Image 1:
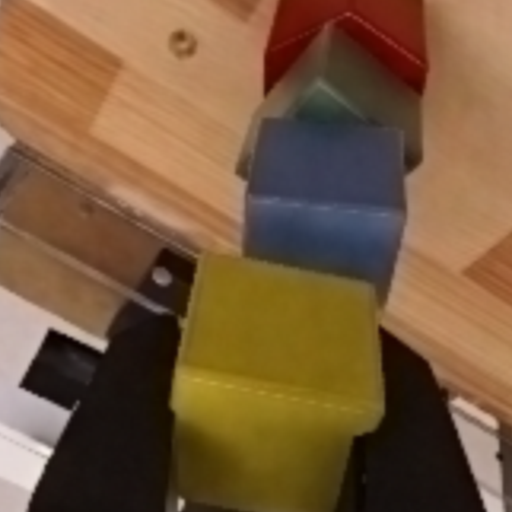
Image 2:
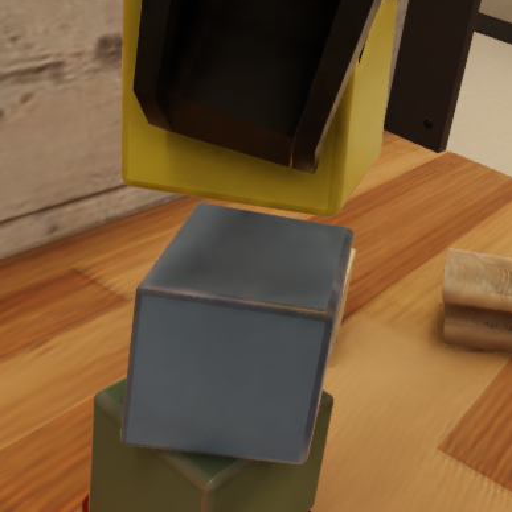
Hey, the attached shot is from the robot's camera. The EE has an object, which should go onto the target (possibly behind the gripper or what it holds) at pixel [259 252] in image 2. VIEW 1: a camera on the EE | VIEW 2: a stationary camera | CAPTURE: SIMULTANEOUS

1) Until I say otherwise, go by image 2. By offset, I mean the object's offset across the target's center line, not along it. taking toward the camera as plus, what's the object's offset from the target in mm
+6 mm
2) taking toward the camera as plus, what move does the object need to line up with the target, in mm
-6 mm
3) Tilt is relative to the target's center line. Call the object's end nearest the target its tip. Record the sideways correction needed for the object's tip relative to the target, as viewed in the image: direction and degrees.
Left, 4°
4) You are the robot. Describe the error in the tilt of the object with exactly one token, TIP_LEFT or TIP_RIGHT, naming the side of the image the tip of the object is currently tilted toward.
TIP_RIGHT
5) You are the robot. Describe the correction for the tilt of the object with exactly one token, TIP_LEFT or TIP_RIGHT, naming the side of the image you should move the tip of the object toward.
TIP_LEFT
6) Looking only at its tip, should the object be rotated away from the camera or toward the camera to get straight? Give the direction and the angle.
Away from the camera, 5°
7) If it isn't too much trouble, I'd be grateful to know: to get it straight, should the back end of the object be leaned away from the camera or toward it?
Toward
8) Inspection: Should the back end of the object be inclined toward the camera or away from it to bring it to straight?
The back end should be inclined 5° toward the camera.
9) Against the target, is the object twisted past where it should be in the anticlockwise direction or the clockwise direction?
clockwise
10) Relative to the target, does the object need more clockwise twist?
No.
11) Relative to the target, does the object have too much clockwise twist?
Yes.
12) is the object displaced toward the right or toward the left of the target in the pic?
toward the left
